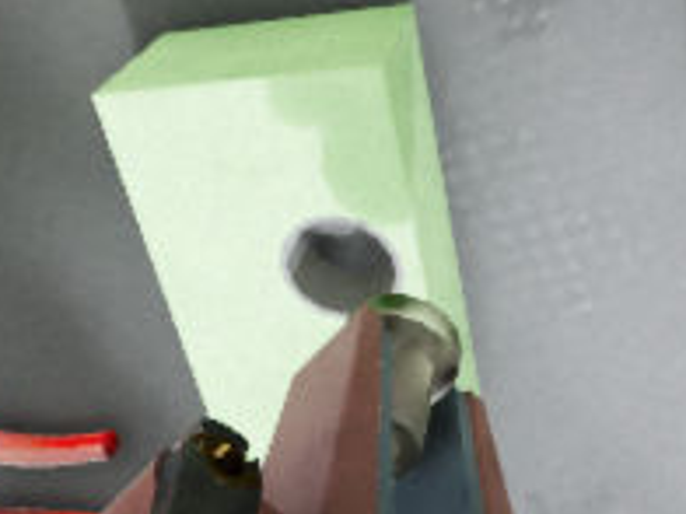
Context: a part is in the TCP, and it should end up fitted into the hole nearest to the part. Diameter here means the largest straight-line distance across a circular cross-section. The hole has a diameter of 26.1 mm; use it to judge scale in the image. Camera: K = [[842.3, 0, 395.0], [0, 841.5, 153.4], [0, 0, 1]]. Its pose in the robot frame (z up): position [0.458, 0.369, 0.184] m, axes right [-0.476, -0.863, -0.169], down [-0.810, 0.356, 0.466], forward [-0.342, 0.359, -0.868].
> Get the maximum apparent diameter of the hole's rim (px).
113
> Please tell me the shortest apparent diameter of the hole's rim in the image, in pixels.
88
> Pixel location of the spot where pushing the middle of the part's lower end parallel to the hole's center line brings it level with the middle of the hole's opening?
(422, 259)
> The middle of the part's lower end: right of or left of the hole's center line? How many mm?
17.5 mm right
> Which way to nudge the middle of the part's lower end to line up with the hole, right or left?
left
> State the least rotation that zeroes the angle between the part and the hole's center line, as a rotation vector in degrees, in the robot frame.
[1, -1, 0]
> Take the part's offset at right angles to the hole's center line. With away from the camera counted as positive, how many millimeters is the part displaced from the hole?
-10.0 mm
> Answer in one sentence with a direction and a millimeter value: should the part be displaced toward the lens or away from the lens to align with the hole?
It should be displaced 10.0 mm away from the lens.
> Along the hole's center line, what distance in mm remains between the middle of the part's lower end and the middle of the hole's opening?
28.7 mm
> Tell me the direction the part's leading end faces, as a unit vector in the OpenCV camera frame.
[0.19, -0.46, 0.87]
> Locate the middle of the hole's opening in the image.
(340, 269)
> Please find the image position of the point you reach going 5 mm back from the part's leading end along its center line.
(397, 359)
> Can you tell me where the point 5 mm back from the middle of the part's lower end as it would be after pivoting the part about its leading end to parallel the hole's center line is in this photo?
(398, 359)
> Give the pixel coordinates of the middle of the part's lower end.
(402, 342)
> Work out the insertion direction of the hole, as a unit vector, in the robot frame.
[0.00, 0.00, -1.00]
